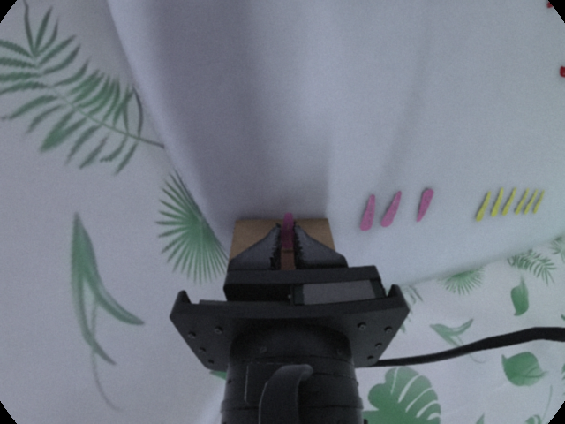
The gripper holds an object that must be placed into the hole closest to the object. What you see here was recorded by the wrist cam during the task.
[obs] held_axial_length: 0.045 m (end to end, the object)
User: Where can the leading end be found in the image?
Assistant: [287, 248]
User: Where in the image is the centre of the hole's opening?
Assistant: [286, 251]
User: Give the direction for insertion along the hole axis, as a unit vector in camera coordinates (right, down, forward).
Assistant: [0.01, 0.77, 0.64]
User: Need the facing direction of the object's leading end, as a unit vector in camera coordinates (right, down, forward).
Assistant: [-0.01, 0.64, 0.77]
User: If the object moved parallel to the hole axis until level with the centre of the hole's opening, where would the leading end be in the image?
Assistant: [287, 249]
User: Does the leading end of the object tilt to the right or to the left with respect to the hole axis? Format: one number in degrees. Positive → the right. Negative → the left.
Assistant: -1
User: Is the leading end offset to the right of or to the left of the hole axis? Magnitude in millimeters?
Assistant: right, 0.1 mm
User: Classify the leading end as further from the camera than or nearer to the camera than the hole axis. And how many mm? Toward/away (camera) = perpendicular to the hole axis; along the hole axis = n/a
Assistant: further, 2.2 mm
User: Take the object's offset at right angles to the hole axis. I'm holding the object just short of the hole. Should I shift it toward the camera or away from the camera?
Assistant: I should shift it toward the camera.
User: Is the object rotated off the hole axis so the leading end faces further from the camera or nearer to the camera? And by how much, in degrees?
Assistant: further, 10°
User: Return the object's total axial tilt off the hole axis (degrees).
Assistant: 10°
